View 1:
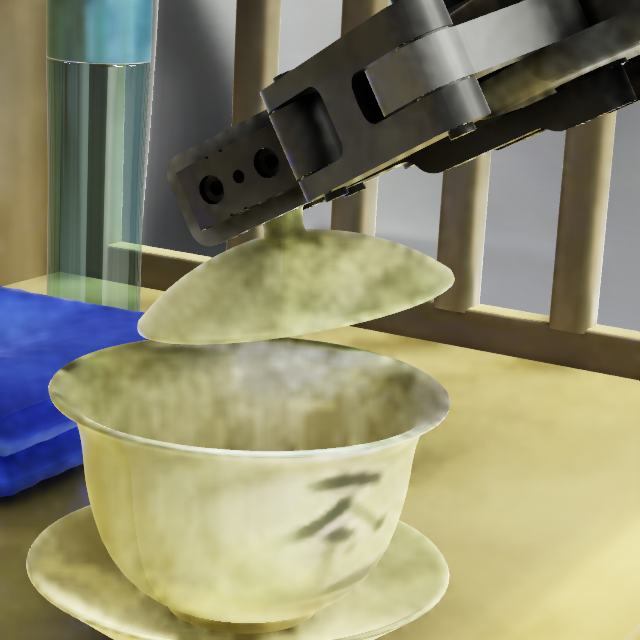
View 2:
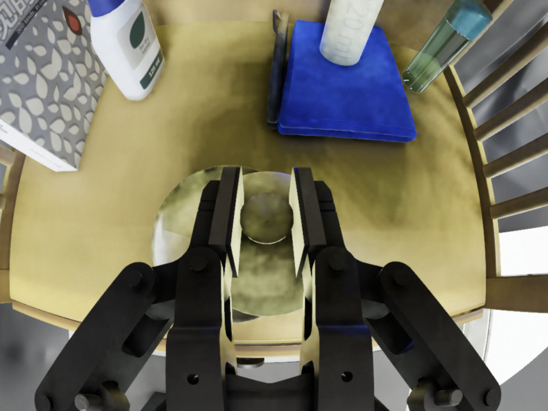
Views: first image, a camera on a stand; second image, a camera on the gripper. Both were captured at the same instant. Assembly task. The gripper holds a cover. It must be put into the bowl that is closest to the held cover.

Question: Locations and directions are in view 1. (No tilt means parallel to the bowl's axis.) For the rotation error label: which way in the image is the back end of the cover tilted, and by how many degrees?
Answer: Left, 12°
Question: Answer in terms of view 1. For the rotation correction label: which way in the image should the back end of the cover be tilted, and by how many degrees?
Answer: Right, 12°
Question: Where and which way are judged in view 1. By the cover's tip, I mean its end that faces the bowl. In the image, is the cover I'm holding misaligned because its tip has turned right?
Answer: Yes
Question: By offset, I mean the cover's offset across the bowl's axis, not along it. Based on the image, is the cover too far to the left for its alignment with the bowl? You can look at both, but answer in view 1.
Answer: No
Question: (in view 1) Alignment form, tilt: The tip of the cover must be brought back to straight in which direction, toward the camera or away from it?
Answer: The tip must be brought back 2° away from the camera.
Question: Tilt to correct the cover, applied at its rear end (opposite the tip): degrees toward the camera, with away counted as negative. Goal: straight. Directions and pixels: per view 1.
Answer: 2°
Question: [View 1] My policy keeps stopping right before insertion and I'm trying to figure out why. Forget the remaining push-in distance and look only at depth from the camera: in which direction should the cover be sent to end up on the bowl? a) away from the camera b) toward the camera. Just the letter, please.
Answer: b
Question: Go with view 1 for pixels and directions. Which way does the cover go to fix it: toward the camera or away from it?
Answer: Toward the camera, 19 mm.
